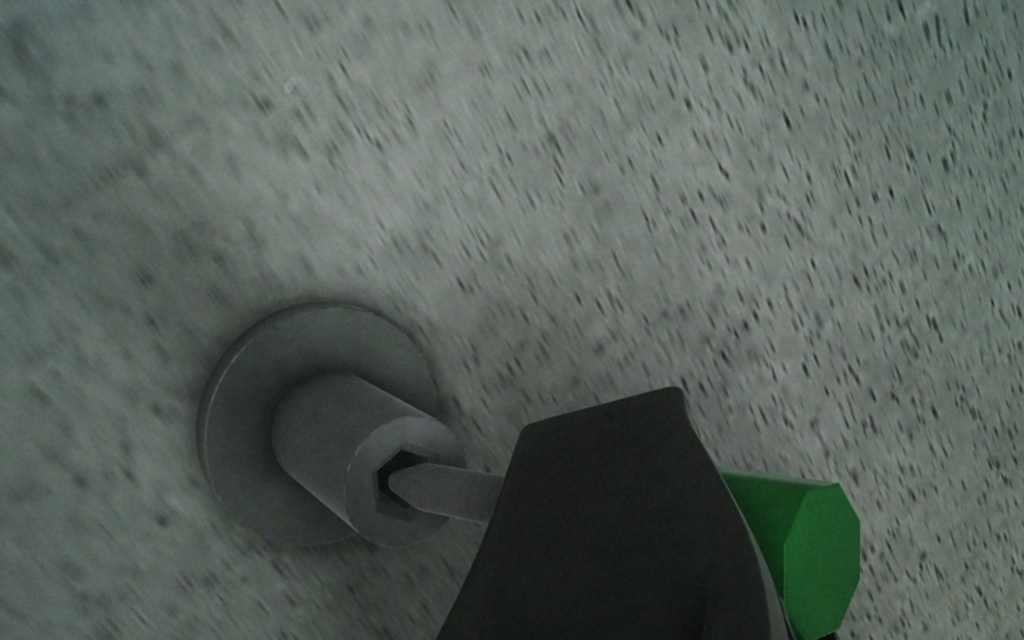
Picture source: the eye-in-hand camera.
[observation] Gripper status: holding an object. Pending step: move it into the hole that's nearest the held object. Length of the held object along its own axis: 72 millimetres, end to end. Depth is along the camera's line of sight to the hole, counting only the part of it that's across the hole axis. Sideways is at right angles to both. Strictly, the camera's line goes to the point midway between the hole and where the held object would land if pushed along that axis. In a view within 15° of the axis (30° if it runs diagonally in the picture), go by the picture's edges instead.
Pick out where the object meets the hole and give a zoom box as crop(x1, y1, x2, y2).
crop(210, 320, 530, 640)
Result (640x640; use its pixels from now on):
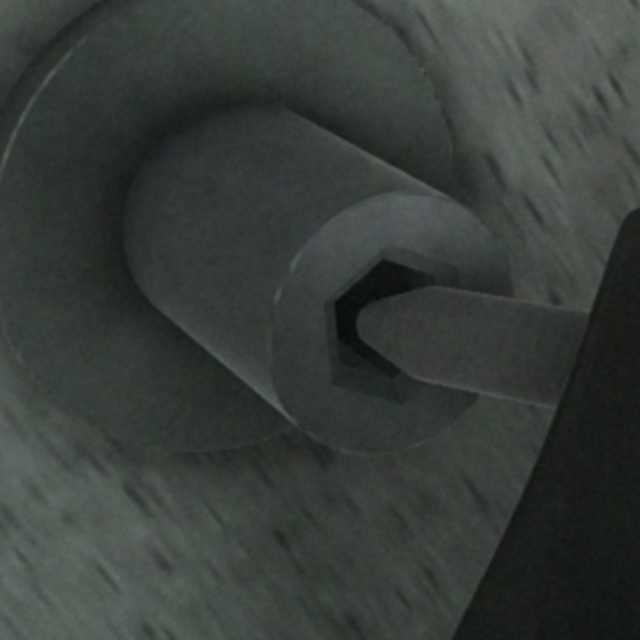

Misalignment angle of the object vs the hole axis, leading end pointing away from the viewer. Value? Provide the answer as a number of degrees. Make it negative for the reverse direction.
-6

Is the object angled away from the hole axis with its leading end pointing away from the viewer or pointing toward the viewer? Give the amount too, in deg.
toward, 6°

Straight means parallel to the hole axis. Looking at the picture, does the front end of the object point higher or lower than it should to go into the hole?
lower

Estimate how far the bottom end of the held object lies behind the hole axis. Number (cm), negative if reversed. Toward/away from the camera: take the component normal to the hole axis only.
-0.59

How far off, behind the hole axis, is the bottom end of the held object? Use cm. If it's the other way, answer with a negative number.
-0.59
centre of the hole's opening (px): (396, 325)
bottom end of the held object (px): (370, 321)
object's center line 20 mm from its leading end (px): (551, 356)
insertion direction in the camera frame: [-0.52, -0.17, 0.84]
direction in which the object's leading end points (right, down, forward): [-0.71, -0.01, 0.71]
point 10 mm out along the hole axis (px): (453, 364)
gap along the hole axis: 0.61 cm
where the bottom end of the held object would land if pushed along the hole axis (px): (336, 298)
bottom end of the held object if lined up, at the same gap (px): (430, 348)
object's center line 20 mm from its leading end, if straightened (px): (495, 408)
